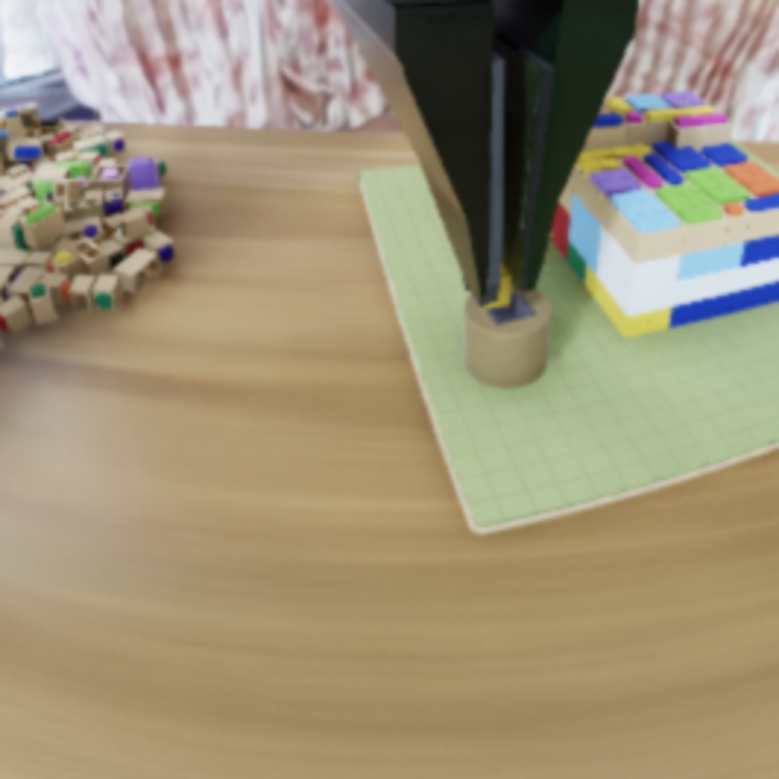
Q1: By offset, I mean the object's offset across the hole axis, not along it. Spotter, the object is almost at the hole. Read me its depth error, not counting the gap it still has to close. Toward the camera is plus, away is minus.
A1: +4.5 mm
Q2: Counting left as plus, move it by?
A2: -4.5 mm
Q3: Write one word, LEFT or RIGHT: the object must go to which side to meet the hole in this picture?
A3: RIGHT
